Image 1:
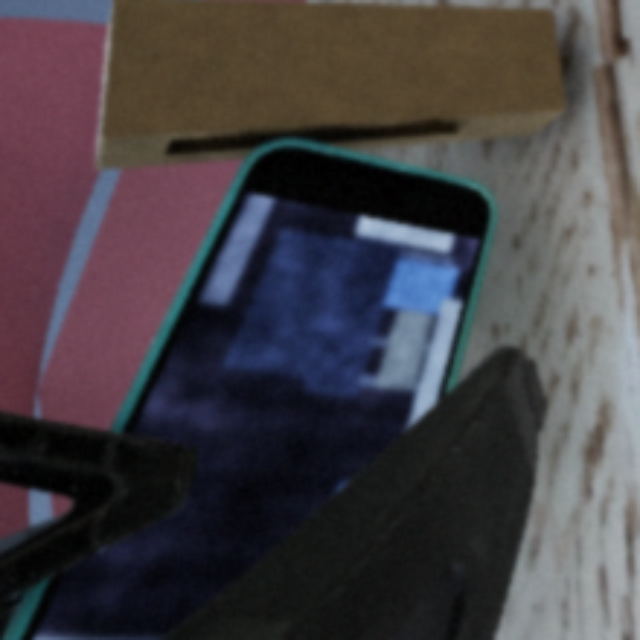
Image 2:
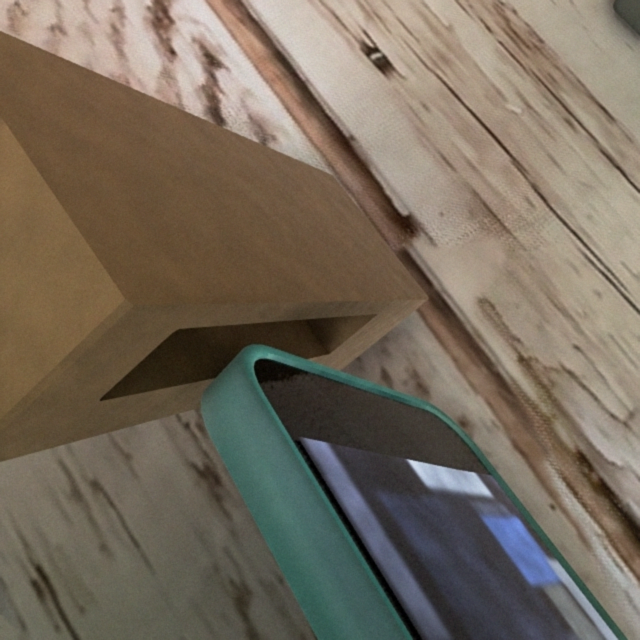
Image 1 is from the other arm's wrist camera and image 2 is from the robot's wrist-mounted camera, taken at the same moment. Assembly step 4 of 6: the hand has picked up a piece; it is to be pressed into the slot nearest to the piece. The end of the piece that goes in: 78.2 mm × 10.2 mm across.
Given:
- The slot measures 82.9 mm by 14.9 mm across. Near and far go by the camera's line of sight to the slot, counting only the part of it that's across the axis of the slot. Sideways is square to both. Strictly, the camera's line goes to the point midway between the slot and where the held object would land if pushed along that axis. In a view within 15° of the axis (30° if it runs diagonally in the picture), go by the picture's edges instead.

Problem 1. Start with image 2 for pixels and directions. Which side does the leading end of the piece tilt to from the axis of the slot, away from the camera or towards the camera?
Away

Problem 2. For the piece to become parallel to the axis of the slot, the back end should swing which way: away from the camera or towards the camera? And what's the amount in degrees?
Away, 22°

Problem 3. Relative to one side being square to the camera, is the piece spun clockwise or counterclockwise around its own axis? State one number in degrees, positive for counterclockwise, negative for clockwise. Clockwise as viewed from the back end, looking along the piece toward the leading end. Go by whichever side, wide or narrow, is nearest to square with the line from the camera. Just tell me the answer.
21

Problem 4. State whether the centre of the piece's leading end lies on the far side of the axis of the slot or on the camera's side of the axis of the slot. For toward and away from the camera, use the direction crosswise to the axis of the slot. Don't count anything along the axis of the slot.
Far side

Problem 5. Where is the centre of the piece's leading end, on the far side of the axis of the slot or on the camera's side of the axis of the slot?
Far side

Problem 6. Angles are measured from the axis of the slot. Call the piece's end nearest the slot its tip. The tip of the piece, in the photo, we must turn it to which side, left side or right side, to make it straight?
left
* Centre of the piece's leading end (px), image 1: (387, 165)
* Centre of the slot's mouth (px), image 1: (332, 136)
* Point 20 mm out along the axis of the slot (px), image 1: (333, 196)
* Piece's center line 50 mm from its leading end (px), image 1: (331, 319)
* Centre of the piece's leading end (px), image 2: (338, 392)
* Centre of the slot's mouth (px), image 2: (276, 346)
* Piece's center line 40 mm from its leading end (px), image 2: (462, 575)
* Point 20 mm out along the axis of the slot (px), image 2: (345, 441)
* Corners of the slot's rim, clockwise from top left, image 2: (95, 403), (176, 329), (378, 313), (328, 354)
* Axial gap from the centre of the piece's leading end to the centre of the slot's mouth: 11.0 mm
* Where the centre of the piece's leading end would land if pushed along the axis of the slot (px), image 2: (304, 346)
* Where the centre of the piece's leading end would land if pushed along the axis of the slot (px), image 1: (386, 134)
